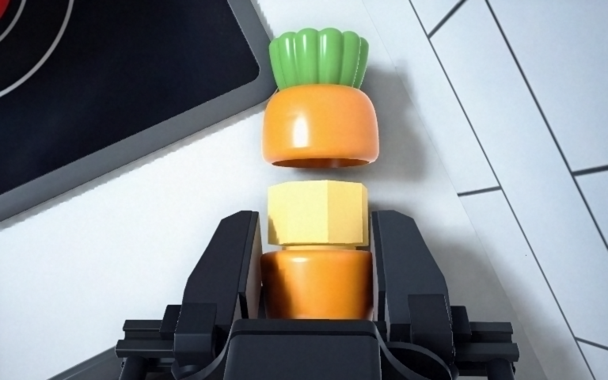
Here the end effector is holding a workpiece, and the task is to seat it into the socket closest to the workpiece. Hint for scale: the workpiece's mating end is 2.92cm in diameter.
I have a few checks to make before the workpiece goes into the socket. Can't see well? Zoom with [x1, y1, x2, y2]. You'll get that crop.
[220, 120, 470, 370]
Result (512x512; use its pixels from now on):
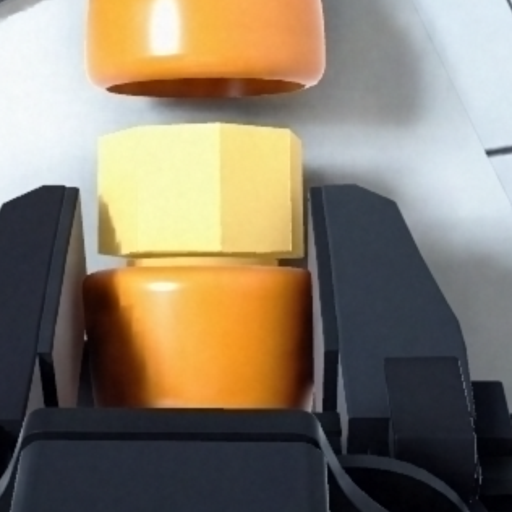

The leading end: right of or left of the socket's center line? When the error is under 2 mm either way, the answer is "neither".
neither

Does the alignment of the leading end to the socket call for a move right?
Yes

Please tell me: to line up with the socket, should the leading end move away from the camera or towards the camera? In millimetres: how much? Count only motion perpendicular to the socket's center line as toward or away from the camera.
Can't tell exactly from this view: probably between 5.0 mm towards and 6.0 mm away. A closer look or another angle would help.

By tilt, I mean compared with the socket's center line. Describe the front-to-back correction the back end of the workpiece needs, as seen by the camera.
Leaning away from the camera

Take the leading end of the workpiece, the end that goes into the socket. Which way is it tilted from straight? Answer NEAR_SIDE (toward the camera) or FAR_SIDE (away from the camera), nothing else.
FAR_SIDE
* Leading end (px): [201, 138]
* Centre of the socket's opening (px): [204, 88]
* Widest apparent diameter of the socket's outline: 200 px
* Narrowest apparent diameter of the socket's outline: 20 px
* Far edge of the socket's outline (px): [204, 97]
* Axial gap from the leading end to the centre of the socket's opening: 7.8 mm
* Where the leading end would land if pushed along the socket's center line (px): [200, 88]
